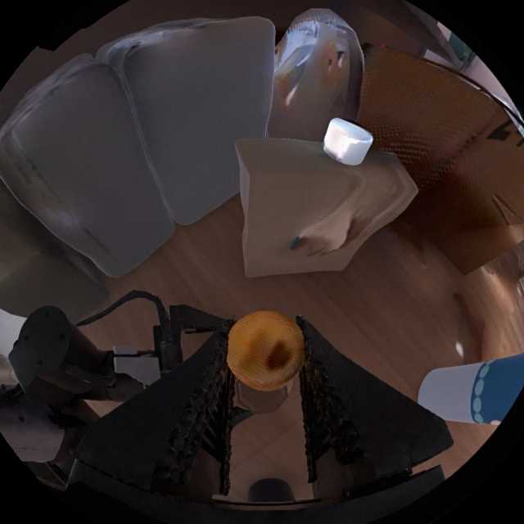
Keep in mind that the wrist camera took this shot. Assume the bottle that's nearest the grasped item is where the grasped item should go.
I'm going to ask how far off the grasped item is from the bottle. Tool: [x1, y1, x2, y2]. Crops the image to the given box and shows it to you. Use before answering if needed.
[190, 290, 380, 480]
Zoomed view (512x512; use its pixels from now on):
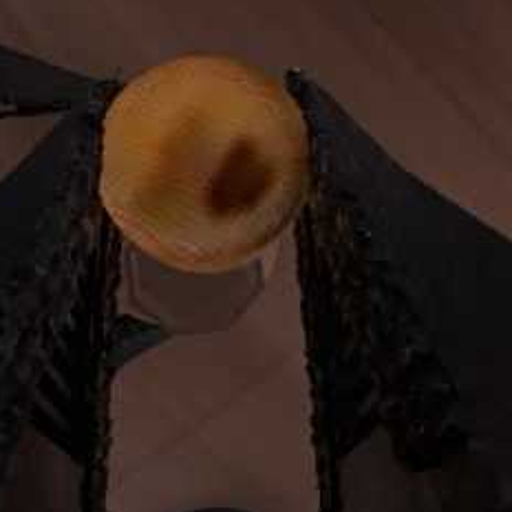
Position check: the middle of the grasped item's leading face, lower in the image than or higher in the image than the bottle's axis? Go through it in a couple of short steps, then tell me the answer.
Leading end at (206, 182), bottle at (194, 271)
Gap along the axis ≈ 7.2 mm
Pushed straight on, it lands at (202, 181)
Its miss has a component of 90.3 px up in the image
Scale that way ≈ 5.25 px/mm
Offset = 90.3 / 5.25 = 17.2 mm
Answer: Higher
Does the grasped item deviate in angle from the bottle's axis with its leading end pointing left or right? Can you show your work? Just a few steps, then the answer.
Leading end at (206, 182)
10 mm back along its center line: (204, 168)
If it were straight, that would be at (212, 183)
The difference has a component of 7.0 px left
At about 6.46 px/mm, that's 7.0 / 6.46 = 1.1 mm
Its rear end leans asin(1.1 / 10) = 6° that way, so its leading end points right
Answer: Right
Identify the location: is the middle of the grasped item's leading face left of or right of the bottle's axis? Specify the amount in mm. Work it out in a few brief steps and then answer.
Leading end at (206, 182), bottle at (194, 271)
Gap along the axis ≈ 7.2 mm
Pushed straight on, it lands at (202, 181)
Its miss has a component of 8.6 px right
Scale that way ≈ 5.51 px/mm
Offset = 8.6 / 5.51 = 1.6 mm
Answer: Right, 1.6 mm
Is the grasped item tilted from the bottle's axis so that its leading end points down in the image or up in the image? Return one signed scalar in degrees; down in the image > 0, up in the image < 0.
+14
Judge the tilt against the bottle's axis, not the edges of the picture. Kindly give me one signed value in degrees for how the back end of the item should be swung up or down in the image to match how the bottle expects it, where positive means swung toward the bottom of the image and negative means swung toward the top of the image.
+14°
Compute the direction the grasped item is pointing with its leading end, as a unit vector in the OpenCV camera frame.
[0.04, 0.62, 0.79]
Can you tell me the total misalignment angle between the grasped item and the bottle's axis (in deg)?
16 degrees
